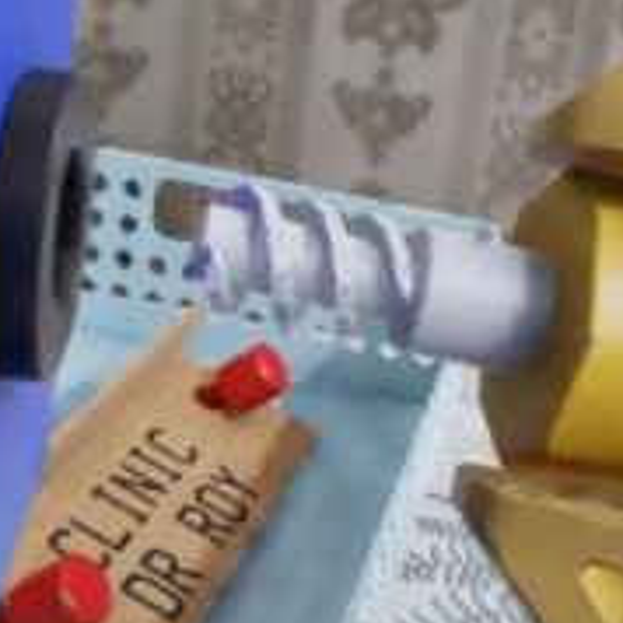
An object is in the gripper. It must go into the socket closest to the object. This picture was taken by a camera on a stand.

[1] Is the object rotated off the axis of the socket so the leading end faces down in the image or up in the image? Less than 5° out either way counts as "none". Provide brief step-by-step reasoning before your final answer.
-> Leading end at (197, 240)
30 mm back along its center line: (551, 318)
If it were straight, that would be at (572, 276)
The difference has a component of 45.4 px down in the image
At about 12.2 px/mm, that's 45.4 / 12.2 = 3.7 mm
Its rear end leans asin(3.7 / 30) = 7° that way, so its leading end points up in the image
Final answer: Up
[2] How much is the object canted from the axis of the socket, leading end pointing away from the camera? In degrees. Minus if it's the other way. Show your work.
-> If it were straight, the object would be seen about 87° from end-on
It's seen about 95° from end-on
Its rear end leans 95 - 87 = 8° farther from the camera, so its leading end points closer to the camera
Final answer: -8
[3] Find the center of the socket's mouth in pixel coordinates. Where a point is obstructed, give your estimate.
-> (69, 225)
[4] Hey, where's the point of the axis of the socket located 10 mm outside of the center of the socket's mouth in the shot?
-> (201, 237)
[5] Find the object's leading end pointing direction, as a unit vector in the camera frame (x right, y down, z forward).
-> [-0.94, -0.24, -0.26]
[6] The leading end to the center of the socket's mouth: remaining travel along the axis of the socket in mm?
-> 9.7 mm
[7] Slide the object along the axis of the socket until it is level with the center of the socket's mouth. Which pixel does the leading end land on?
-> (67, 228)
